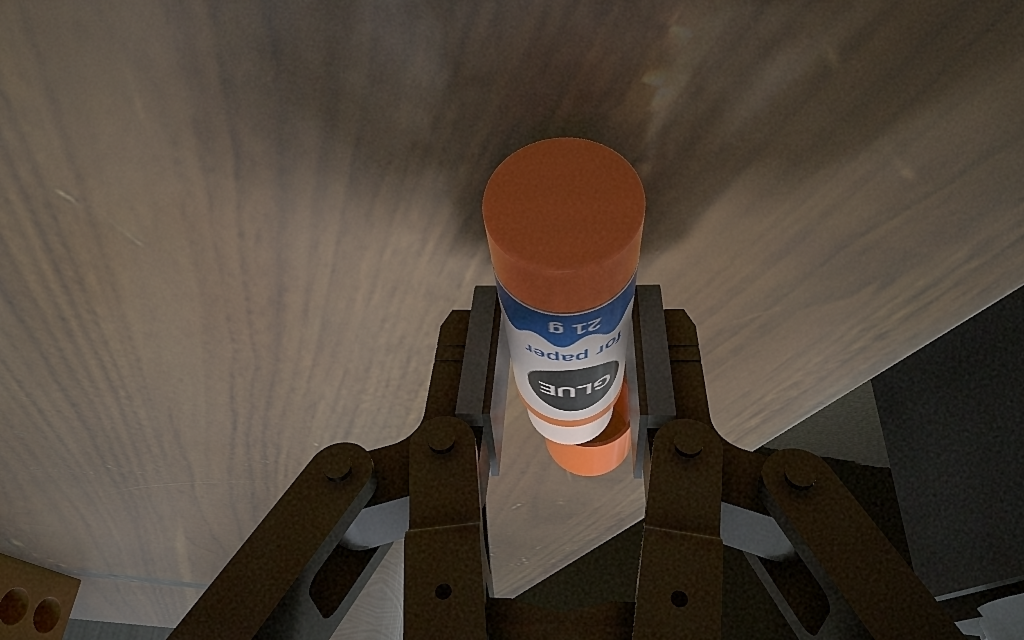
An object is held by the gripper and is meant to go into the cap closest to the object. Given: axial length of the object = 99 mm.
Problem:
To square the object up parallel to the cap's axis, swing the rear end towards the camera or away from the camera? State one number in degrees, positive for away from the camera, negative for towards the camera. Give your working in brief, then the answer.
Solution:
If it were straight, the object would be seen about 25° from end-on
It's seen about 20° from end-on
Its rear end leans 25 - 20 = 5° towards the camera, so its leading end points away from the camera
Answer: 5

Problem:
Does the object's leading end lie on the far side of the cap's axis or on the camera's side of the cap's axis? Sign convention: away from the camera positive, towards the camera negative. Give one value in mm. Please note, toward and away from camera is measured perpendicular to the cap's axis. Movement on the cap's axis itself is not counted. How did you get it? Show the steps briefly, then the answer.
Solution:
Leading end at (569, 403), cap at (588, 402)
Gap along the axis ≈ 4.2 mm
Pushed straight in, it lands at (570, 409)
Its miss has a component of 6.8 px towards the camera
Scale that way ≈ 3.12 px/mm
Offset = 6.8 / 3.12 = 2.2 mm
Answer: -2.2
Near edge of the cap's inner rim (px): (589, 443)
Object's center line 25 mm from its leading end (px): (568, 369)
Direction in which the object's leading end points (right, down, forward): [0.08, 0.45, 0.89]
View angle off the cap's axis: 25°
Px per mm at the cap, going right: 3.4
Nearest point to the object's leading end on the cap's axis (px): (589, 396)
